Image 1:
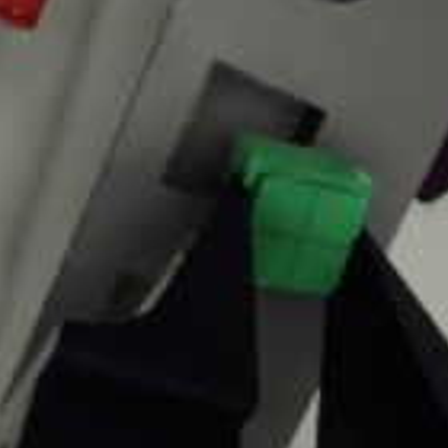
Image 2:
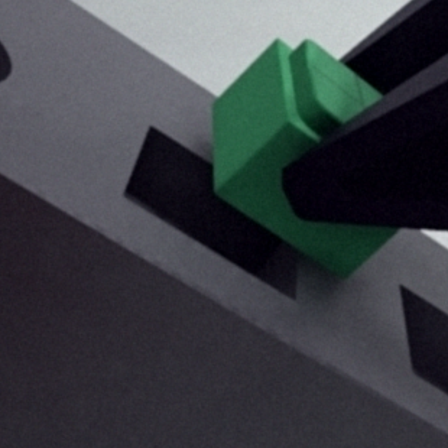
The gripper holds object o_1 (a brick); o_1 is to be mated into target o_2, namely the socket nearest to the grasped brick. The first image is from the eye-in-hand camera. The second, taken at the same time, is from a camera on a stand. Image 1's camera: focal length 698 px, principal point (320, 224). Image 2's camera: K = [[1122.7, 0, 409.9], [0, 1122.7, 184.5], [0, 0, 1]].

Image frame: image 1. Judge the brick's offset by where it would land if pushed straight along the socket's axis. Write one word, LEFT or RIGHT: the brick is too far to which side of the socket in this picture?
RIGHT

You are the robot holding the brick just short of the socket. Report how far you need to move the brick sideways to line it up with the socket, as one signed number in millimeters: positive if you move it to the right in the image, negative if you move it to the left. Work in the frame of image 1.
-7.7 mm

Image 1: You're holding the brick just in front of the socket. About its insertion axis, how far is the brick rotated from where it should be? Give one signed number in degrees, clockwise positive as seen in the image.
-11°

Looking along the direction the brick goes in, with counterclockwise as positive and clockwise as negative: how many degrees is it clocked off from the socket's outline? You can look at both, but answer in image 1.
11°

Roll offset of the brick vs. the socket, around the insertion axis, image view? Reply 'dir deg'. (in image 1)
ccw 11

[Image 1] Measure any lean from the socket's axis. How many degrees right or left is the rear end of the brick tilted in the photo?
8° left.

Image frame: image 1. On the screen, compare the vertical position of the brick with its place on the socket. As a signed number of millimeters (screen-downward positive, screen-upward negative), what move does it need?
-14.6 mm

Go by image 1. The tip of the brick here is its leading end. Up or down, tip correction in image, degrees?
Down 4°

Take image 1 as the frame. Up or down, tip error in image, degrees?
Up 4°

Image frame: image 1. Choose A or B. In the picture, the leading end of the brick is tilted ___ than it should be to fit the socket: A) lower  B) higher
B
